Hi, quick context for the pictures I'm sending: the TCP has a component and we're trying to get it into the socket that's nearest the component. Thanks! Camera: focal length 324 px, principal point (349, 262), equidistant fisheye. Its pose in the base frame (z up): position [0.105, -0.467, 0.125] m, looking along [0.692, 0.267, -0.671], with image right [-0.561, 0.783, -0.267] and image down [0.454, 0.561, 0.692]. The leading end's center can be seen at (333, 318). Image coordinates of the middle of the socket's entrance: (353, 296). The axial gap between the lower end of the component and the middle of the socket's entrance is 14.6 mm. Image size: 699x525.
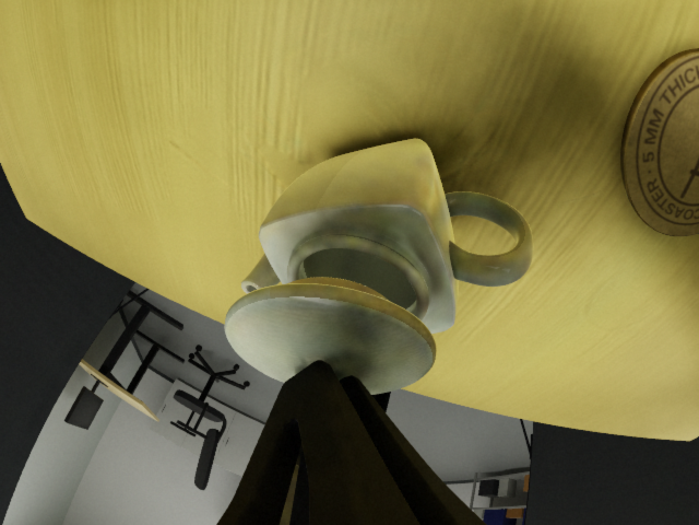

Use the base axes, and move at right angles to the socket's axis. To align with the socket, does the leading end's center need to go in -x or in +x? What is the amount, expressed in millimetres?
+x, 5 mm
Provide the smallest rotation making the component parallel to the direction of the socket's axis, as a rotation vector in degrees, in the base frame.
[8, 4, 0]
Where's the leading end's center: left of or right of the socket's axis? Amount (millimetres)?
Left, 4 mm
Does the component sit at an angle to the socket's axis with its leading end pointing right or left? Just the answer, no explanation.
Left
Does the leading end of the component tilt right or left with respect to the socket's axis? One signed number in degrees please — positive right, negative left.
-9
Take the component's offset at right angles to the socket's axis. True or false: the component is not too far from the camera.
True
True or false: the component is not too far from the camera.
True
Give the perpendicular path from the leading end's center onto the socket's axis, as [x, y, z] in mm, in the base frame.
[5.0, 6.1, 0.0]
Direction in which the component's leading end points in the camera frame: [0.11, -0.73, 0.67]
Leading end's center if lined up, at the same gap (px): (341, 334)
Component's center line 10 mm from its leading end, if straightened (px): (322, 348)
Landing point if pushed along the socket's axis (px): (347, 280)
